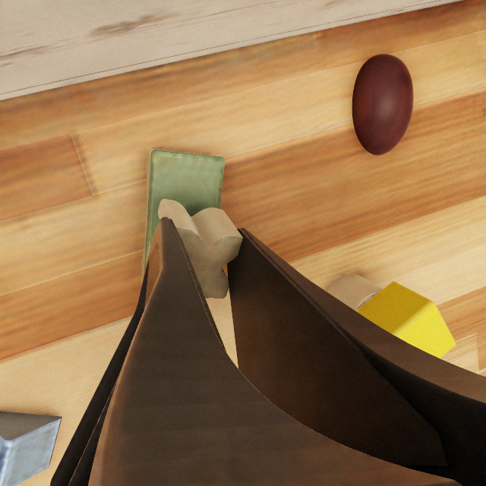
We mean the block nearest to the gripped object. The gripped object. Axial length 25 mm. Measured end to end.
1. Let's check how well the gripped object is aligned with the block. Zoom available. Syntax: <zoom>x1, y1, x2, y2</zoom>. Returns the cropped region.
<zoom>30, 80, 300, 350</zoom>
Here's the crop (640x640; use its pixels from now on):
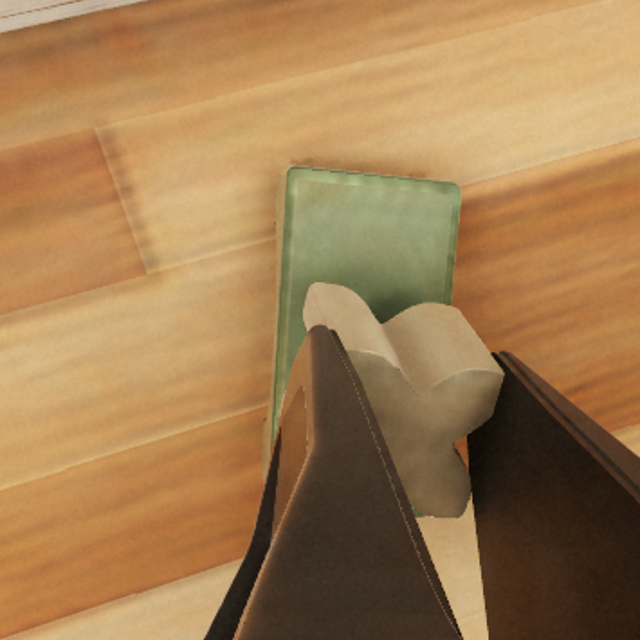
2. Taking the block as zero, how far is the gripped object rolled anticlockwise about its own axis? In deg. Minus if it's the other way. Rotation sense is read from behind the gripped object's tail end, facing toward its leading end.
-7
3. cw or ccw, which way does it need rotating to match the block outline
ccw
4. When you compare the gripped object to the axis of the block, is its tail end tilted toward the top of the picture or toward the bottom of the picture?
Down
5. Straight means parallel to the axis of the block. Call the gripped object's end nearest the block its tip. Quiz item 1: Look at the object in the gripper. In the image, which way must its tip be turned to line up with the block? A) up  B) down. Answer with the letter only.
B
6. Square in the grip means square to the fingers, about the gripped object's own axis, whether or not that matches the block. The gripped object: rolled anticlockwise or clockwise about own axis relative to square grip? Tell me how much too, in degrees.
1° clockwise
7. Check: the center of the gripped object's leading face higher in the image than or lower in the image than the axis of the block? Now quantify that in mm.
1.9 mm higher
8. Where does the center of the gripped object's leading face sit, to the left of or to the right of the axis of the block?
Left
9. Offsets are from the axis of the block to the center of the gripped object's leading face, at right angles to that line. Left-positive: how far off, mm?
1.4 mm
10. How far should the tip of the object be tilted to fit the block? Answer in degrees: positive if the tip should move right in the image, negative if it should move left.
+2°
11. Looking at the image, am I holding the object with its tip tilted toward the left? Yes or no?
Yes
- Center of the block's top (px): (364, 354)
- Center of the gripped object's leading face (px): (369, 363)
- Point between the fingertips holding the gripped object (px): (396, 354)
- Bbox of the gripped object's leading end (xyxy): [276, 279, 462, 438]
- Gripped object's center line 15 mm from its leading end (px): (389, 406)
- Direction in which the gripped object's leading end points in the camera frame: [-0.31, -0.43, 0.85]
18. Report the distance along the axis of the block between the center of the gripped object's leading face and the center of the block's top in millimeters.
Hard to tell when looking along the axis: probably 12 to 30 mm. A look from the side would help.
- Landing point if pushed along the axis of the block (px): (356, 344)
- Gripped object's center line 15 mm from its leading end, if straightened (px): (384, 385)
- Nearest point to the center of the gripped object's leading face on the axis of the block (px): (378, 374)
